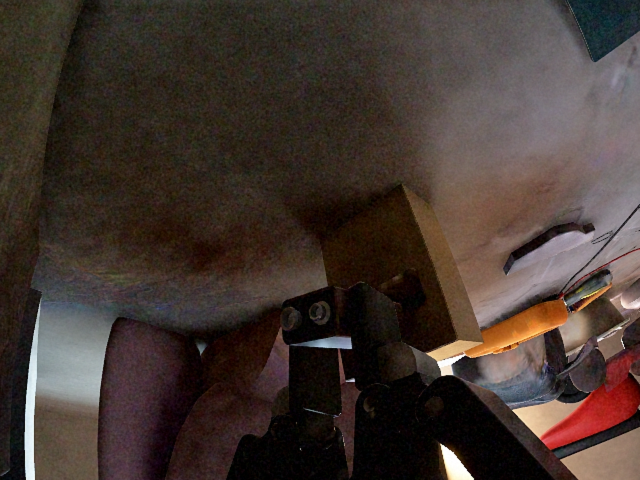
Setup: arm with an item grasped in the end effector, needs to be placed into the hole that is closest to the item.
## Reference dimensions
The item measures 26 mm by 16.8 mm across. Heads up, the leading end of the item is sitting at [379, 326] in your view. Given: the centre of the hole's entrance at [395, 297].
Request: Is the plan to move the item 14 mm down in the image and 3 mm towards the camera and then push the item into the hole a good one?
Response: Not yet. That move goes the wrong way. Tilt the item's rear end 3.9° away from the camera, pivoting on its leading end. Twist it 9.4° counterclockwise, as seen from its rear end. Move the item 14 mm up in the image and 3 mm towards the camera. Then slide it straight in.
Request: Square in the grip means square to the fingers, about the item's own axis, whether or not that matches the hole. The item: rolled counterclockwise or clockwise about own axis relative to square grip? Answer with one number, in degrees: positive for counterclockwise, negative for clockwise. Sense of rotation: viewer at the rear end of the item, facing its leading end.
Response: -12.2
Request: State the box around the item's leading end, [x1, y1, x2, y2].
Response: [353, 301, 407, 350]
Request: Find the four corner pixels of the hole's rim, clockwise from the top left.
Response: [367, 291], [415, 265], [427, 303], [376, 327]
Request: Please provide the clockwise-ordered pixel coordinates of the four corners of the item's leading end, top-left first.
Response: [353, 314], [402, 301], [407, 340], [356, 350]
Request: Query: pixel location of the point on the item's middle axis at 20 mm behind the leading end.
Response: [351, 323]
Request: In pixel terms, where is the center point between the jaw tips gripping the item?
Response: [340, 310]
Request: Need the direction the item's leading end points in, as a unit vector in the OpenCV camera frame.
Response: [0.67, 0.28, 0.69]
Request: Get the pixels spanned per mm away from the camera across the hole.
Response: 1.9
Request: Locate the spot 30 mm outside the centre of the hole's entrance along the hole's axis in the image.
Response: [351, 283]
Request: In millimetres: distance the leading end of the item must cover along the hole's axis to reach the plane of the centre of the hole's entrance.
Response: 2 mm
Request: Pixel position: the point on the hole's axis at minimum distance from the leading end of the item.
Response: [392, 296]
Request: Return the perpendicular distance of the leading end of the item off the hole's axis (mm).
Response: 15
